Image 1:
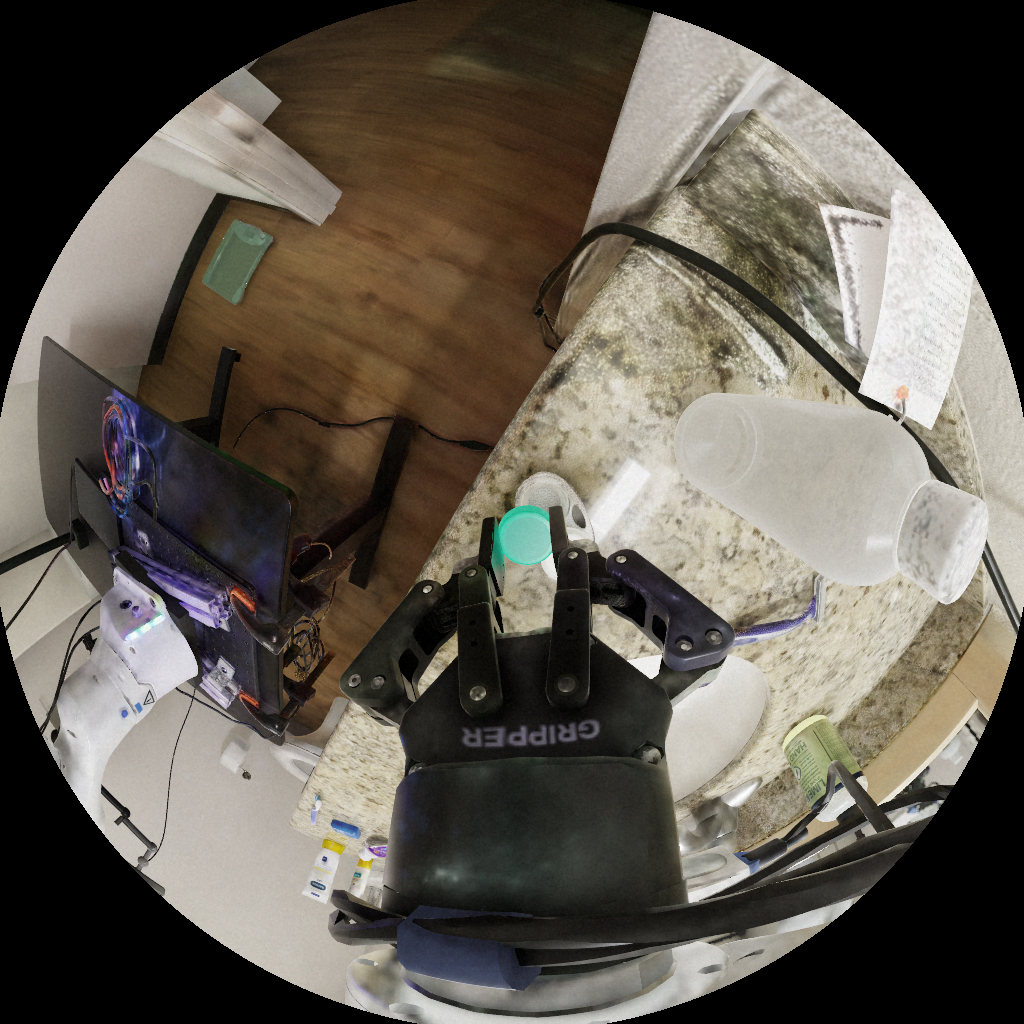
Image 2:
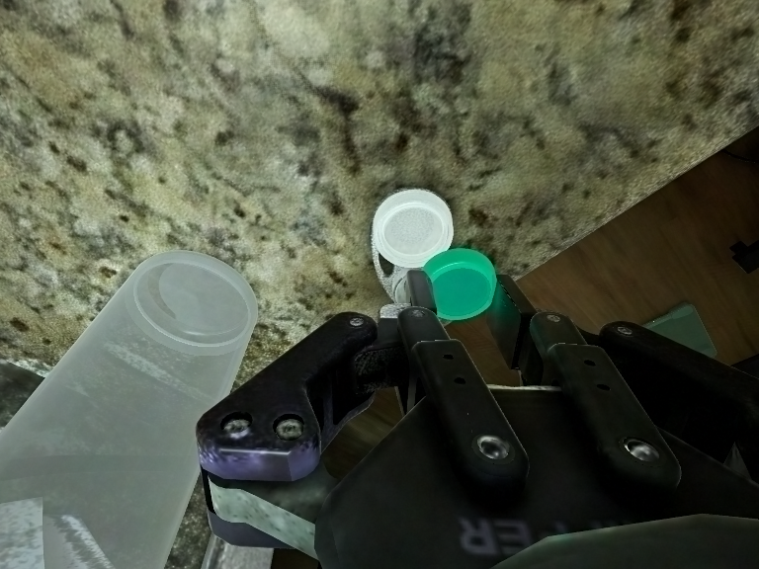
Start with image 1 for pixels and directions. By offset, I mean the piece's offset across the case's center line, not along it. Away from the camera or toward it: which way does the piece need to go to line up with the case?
toward
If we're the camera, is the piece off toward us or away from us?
away from us
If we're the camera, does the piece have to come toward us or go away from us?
toward us
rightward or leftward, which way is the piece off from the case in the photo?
leftward
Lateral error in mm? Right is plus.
-9 mm
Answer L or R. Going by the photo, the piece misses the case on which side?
L
